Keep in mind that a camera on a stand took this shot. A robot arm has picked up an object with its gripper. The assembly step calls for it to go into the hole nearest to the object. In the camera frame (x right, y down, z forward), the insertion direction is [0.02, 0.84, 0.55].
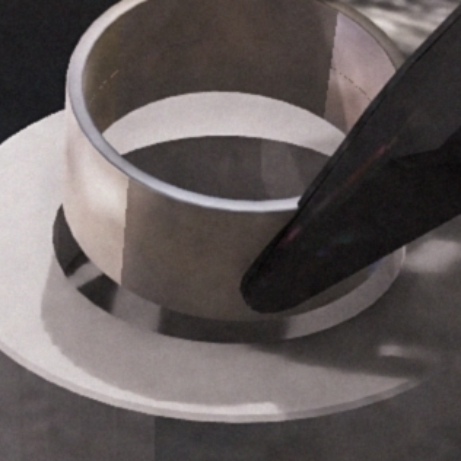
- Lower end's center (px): [230, 197]
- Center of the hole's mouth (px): [228, 234]
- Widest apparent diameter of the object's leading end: 340 px
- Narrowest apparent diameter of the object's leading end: 238 px
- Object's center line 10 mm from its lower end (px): [236, 141]
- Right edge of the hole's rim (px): [406, 239]
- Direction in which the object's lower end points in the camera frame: [-0.02, 0.73, 0.68]
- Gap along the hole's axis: 5.7 mm
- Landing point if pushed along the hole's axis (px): [229, 232]
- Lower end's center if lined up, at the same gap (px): [229, 198]
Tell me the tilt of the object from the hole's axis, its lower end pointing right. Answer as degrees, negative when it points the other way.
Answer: -3
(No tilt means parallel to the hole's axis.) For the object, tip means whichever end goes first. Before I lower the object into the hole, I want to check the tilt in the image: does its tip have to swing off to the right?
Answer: Yes
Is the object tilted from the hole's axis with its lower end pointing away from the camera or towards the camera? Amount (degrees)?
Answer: 10° away
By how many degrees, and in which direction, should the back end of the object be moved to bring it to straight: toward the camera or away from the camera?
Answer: 10°, away from the camera
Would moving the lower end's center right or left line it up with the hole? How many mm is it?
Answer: 0.1 mm left
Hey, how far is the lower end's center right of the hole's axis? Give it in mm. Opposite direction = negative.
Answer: 0.1
